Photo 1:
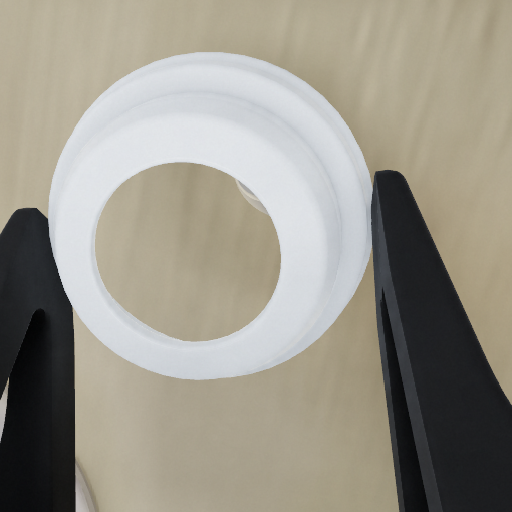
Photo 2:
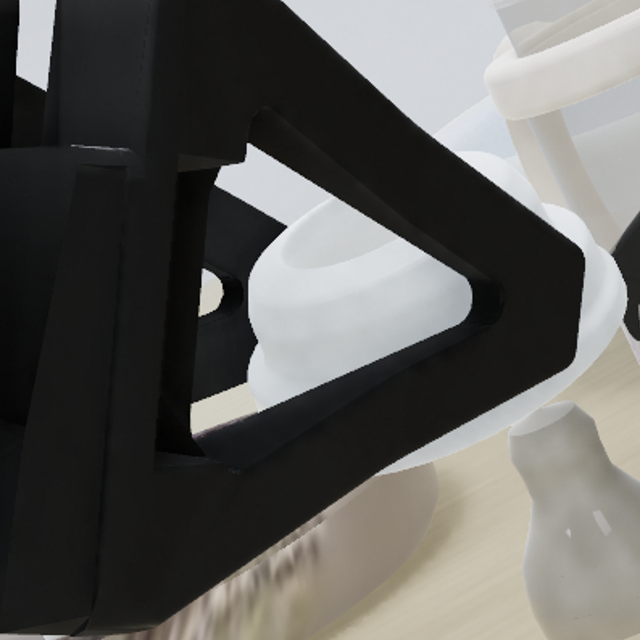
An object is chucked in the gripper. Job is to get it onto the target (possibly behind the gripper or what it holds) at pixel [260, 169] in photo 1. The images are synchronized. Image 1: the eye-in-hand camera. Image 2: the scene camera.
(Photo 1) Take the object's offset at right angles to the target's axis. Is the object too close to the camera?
No.
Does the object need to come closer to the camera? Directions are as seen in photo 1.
Yes.
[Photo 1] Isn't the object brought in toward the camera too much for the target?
No
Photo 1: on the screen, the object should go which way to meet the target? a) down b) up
b
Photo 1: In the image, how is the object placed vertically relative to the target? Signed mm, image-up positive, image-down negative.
-5 mm
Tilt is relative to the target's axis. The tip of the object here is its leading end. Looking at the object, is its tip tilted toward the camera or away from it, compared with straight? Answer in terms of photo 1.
away
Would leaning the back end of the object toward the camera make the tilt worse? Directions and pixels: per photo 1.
Yes
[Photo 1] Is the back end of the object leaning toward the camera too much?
Yes
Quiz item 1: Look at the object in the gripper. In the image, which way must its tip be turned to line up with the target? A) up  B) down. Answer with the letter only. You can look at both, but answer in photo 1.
B
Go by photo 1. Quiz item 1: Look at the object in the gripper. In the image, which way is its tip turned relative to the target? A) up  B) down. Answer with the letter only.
A
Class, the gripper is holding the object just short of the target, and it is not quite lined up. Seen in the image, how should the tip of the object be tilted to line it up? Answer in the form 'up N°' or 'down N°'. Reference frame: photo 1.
down 8°
